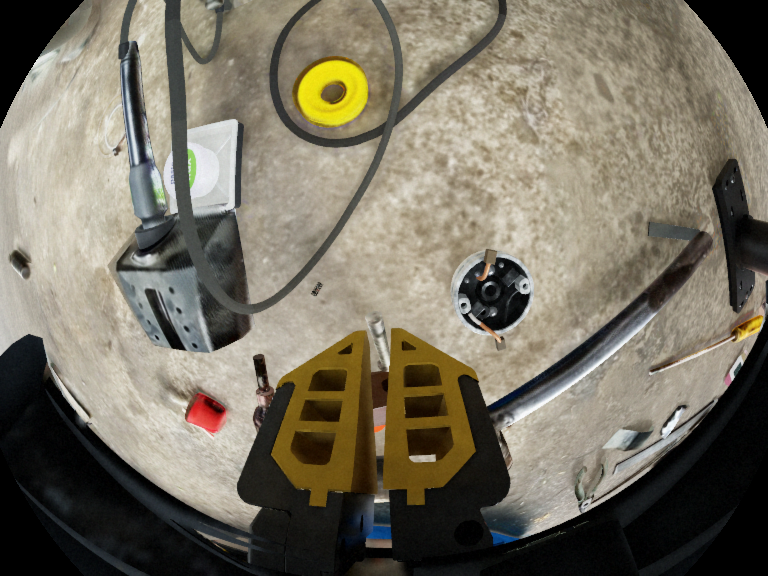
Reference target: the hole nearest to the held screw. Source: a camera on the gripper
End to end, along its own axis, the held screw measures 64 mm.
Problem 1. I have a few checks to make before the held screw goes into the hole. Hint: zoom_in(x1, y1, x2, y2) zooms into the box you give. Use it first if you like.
zoom_in(340, 300, 450, 410)
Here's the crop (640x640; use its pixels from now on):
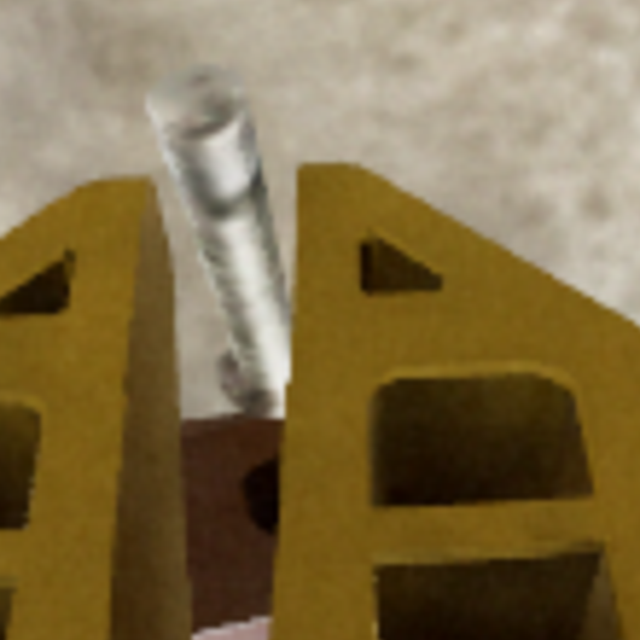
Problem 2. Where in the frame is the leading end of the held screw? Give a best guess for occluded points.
(274, 378)
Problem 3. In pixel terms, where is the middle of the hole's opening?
(301, 494)
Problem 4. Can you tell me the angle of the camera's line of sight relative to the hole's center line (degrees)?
24.7 degrees
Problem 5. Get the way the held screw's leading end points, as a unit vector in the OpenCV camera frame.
[0.07, 0.48, 0.88]
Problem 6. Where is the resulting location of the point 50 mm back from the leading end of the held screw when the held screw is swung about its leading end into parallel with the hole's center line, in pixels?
(184, 9)
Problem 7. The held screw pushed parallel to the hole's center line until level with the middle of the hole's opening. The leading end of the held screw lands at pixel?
(307, 511)
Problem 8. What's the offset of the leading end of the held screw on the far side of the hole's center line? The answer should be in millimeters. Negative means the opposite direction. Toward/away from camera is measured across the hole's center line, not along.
-2.1
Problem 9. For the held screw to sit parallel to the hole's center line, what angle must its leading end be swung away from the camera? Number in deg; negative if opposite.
-15.1
